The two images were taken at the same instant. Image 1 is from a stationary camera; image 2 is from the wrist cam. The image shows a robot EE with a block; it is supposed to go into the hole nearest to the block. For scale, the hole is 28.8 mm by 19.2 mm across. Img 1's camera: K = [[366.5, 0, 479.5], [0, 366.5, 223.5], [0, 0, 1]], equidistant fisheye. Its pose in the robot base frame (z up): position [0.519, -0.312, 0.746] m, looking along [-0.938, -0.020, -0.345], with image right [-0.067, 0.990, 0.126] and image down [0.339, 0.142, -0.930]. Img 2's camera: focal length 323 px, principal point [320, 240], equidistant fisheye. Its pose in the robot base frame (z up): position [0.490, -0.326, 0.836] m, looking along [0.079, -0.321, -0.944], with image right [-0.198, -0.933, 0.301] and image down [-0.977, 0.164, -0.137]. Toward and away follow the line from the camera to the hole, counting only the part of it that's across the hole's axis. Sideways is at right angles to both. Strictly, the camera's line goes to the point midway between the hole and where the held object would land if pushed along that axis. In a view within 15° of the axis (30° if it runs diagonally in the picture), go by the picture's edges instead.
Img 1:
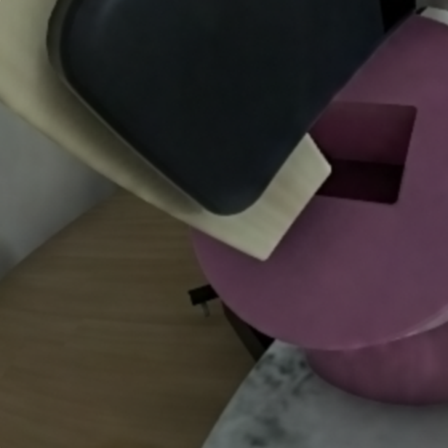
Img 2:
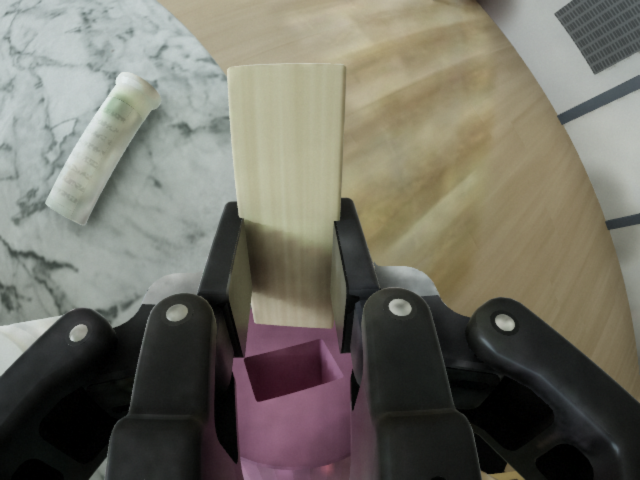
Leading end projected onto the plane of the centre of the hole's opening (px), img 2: [297, 340]
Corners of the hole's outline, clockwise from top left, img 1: [284, 100], [418, 106], [396, 205], [254, 187]
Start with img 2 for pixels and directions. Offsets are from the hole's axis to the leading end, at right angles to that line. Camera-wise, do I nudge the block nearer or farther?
nearer
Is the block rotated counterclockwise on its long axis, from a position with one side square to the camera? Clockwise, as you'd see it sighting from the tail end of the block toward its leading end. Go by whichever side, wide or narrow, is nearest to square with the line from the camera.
No
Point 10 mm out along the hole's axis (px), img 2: [290, 348]
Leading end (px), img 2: [295, 310]
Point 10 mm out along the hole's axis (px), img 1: [311, 118]
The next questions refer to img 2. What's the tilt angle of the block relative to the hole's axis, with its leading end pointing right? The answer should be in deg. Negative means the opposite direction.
-0.1
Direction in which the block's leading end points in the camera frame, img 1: [-0.04, 0.31, 0.95]
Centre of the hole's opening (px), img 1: [332, 145]
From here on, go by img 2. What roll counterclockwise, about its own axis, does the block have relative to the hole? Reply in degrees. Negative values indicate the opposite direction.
-25.0
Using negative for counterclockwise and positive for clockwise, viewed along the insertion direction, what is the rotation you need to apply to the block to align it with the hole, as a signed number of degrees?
-25.0°
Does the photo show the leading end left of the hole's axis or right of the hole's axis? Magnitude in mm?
2.5 mm right
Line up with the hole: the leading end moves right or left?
Left
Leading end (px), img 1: [246, 172]
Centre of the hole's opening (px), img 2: [291, 368]
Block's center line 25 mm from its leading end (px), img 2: [293, 246]
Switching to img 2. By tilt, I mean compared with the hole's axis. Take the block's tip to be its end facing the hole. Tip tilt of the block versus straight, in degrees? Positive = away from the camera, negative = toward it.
+3.9°
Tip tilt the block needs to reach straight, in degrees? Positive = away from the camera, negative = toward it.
-3.9°
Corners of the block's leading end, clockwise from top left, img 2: [263, 292], [334, 296], [333, 329], [253, 324]
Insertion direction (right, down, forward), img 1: [-0.02, 0.25, 0.97]
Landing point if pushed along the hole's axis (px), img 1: [288, 202]
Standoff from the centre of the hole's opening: 14.3 mm
